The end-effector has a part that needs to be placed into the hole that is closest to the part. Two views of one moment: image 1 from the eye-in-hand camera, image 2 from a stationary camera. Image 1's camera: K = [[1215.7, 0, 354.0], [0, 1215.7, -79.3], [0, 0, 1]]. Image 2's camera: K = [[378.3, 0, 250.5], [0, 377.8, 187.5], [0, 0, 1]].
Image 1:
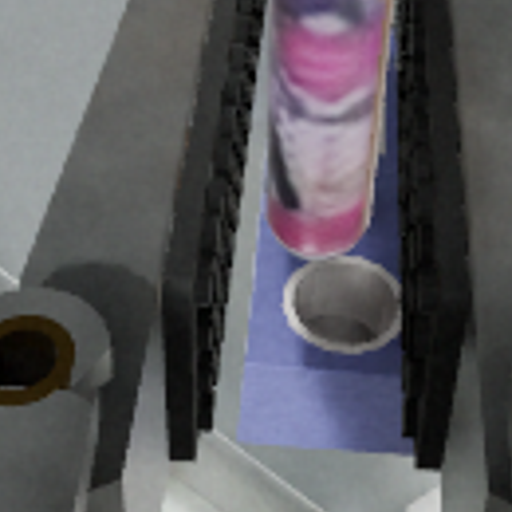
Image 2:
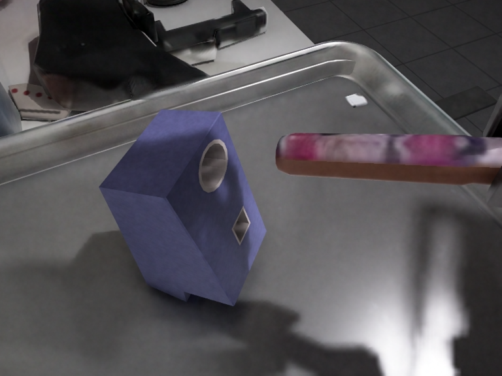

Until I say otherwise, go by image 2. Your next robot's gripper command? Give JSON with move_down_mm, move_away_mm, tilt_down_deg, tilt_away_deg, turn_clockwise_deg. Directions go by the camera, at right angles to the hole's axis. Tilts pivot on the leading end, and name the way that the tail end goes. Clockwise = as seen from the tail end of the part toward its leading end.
{"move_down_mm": 7.1, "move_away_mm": -3.1, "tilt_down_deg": 3, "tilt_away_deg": -2, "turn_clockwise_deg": 0}
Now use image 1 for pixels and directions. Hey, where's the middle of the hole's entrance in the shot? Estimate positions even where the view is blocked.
(345, 302)
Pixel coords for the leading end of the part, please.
(316, 229)
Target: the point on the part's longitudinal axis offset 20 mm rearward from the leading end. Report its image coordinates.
(321, 155)
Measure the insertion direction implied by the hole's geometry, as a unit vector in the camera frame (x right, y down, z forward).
[-0.11, 0.73, 0.67]
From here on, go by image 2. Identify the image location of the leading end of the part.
(280, 153)
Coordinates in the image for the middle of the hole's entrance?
(214, 165)
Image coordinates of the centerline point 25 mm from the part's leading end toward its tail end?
(351, 155)
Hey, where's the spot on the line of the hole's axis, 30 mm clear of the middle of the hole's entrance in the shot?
(287, 174)
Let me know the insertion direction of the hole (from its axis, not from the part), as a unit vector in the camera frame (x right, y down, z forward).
[-0.89, -0.12, 0.43]
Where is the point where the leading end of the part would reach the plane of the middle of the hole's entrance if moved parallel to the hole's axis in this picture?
(219, 148)
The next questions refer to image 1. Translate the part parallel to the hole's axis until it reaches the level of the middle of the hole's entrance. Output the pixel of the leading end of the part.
(303, 312)
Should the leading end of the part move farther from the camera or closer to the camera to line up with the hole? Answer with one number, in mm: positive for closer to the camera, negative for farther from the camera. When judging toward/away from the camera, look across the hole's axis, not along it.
-3
